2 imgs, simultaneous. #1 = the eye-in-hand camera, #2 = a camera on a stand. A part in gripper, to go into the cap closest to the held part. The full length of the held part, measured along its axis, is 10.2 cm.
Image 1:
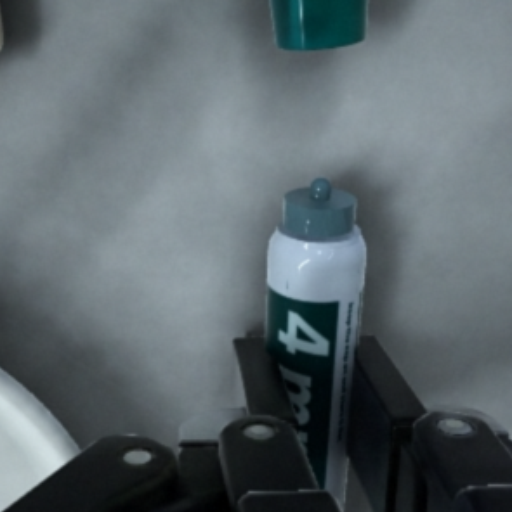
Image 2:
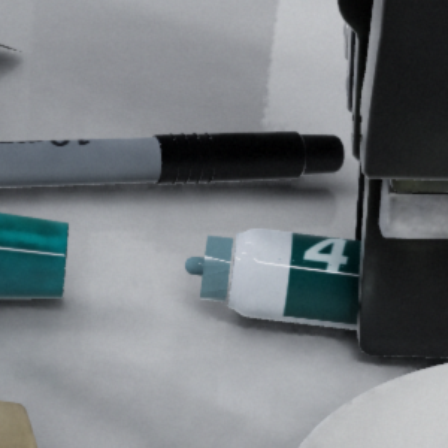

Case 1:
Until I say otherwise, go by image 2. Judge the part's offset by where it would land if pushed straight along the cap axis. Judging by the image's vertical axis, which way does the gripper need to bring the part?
Down

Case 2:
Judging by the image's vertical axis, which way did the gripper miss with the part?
Up

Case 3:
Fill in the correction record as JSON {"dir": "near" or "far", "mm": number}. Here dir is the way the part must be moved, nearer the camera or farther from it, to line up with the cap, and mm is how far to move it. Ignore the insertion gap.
{"dir": "far", "mm": 1.7}

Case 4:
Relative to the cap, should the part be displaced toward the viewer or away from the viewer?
Away from the viewer

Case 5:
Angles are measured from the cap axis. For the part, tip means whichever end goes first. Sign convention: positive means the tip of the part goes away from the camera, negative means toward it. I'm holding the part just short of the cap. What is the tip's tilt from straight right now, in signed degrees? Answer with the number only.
5

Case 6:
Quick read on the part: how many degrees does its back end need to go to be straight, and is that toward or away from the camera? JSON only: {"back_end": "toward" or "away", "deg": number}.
{"back_end": "away", "deg": 5}

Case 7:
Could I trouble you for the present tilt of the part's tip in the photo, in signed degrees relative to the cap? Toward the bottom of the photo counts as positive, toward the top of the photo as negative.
-3°

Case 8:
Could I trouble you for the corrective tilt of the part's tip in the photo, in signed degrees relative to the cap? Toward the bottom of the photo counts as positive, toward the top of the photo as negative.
+3°
